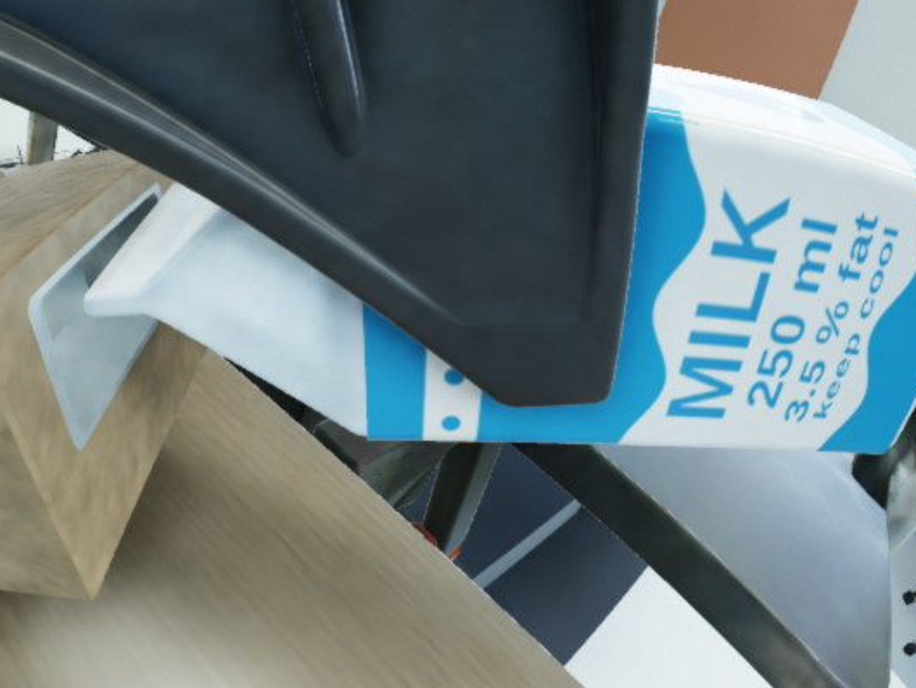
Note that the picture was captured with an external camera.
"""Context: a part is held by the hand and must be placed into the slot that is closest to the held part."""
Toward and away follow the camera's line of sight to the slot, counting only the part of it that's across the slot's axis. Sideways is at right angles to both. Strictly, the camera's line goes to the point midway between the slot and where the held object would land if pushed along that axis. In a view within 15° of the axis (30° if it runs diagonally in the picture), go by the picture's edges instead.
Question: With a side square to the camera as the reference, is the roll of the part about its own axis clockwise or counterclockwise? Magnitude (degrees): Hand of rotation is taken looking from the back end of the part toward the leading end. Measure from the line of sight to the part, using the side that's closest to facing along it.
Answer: Counterclockwise, 22 degrees

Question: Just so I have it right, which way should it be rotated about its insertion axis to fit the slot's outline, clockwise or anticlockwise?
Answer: Clockwise

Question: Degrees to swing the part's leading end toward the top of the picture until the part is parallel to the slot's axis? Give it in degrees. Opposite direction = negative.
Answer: 0

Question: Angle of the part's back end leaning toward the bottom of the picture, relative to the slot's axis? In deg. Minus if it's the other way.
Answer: 0

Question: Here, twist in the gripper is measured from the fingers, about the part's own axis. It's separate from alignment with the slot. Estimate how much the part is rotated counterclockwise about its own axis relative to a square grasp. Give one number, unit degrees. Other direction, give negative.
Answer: +5

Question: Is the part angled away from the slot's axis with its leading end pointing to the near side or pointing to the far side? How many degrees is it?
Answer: Near side, 1 degree

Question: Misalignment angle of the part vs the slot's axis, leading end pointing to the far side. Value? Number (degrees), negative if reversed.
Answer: -1

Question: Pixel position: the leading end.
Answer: [134, 236]

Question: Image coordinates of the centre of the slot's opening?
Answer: [122, 294]

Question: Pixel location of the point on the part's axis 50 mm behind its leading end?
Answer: [525, 224]

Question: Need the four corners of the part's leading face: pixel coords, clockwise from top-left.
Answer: [170, 179], [173, 197], [85, 320], [77, 296]

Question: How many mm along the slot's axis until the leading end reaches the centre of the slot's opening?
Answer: 1.6 mm

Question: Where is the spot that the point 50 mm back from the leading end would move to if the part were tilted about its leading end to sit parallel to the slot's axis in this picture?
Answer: [526, 221]

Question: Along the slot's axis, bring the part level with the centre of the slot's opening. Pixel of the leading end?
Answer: [122, 238]

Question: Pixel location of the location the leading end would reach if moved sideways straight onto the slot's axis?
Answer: [133, 293]
